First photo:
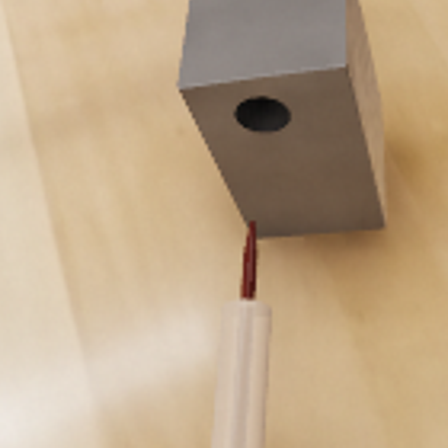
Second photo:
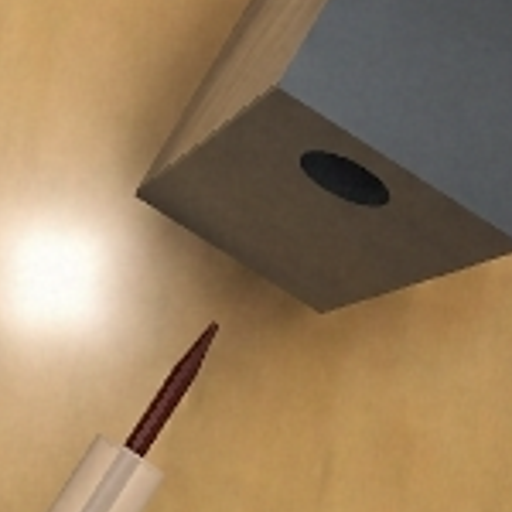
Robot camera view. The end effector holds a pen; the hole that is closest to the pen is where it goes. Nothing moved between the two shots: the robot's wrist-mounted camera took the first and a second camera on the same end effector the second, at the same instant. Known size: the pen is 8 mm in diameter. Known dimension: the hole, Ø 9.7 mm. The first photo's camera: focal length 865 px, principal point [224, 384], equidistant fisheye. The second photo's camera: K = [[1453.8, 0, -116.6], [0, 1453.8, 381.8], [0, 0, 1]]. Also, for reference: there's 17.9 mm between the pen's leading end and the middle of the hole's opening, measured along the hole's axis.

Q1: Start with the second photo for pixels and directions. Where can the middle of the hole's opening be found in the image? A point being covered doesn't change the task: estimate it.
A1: [344, 179]
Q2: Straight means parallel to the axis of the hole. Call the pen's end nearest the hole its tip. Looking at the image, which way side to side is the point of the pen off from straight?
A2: Right
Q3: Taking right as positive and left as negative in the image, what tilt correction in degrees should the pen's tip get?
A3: -2°
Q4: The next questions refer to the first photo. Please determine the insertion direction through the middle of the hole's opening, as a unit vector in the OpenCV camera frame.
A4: [0.07, -0.92, 0.38]
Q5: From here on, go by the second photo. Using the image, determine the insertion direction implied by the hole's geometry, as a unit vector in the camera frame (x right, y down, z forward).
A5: [0.52, -0.85, 0.12]
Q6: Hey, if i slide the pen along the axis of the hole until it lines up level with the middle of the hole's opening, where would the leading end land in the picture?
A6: [300, 179]
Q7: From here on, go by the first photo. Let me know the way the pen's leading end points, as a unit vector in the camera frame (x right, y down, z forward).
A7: [0.07, -0.95, 0.30]
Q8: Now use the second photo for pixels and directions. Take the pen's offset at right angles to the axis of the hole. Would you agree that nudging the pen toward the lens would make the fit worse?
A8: No
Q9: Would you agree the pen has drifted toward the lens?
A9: No
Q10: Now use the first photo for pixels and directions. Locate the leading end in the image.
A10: [252, 221]
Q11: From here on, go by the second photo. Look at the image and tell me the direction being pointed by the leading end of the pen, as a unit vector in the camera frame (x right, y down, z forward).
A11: [0.55, -0.83, 0.04]
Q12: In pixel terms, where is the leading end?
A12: [215, 324]
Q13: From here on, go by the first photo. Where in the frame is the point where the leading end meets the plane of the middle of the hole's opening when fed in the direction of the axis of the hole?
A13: [257, 138]
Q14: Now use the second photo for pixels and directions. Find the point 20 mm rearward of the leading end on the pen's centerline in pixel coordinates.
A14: [109, 487]
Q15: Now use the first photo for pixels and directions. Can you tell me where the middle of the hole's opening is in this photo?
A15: [262, 115]
